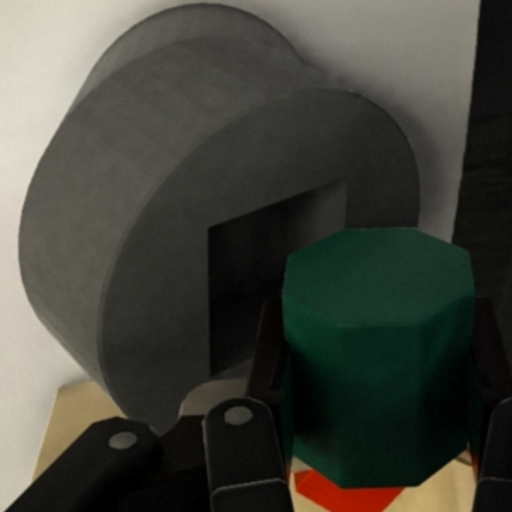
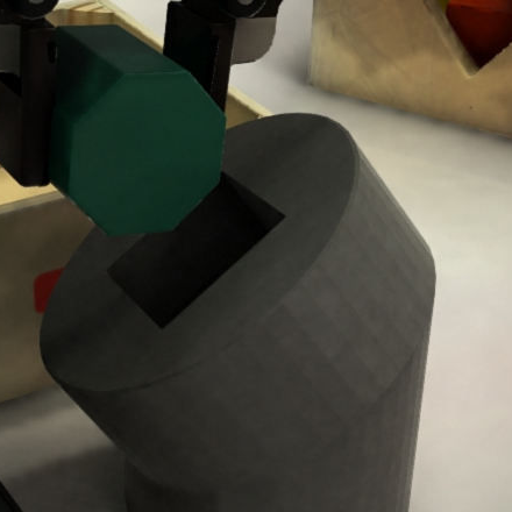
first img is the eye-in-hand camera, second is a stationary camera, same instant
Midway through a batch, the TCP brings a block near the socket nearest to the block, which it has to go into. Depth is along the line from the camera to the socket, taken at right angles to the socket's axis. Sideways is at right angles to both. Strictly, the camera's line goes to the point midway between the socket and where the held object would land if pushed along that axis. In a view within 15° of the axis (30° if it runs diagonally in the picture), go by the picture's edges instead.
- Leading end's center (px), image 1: [318, 320]
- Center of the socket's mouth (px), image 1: [279, 276]
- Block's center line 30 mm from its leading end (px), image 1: [419, 377]
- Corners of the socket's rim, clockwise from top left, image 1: [206, 226], [347, 176], [338, 317], [210, 377]
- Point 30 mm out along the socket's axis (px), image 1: [362, 341]
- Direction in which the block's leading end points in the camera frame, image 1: [-0.71, -0.32, 0.62]
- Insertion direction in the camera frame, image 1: [-0.66, -0.44, 0.61]
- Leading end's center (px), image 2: [159, 177]
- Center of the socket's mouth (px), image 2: [191, 244]
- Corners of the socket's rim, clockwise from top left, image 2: [103, 271], [218, 168], [288, 216], [161, 329]
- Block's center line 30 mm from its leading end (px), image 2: [83, 93]
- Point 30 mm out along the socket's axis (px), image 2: [119, 156]
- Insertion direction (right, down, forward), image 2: [0.56, 0.67, 0.49]
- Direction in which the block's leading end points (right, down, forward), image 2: [0.56, 0.59, 0.59]
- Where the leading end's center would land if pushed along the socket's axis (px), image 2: [206, 234]
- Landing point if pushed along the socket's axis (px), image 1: [264, 278]

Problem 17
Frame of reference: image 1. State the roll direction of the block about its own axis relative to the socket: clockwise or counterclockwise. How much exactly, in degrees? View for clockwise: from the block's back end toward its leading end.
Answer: Counterclockwise, 1°

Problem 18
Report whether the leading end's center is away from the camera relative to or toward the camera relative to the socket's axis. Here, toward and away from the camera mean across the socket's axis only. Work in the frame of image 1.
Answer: Toward

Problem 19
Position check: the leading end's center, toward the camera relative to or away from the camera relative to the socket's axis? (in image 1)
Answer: Toward

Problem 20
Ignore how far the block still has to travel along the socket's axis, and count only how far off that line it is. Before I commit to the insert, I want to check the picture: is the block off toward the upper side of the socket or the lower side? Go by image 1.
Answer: It's off toward the lower side in the picture.

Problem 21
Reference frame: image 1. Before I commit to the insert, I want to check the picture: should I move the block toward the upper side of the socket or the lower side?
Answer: Move it toward the upper side in the picture.

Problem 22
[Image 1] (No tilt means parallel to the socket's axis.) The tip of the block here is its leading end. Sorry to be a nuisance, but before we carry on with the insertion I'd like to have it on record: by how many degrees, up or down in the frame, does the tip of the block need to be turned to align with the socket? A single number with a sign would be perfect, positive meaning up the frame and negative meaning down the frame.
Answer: +7°

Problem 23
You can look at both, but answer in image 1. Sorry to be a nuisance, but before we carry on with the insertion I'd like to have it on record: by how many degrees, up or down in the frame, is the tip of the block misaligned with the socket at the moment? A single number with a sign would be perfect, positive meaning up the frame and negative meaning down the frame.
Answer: -7°
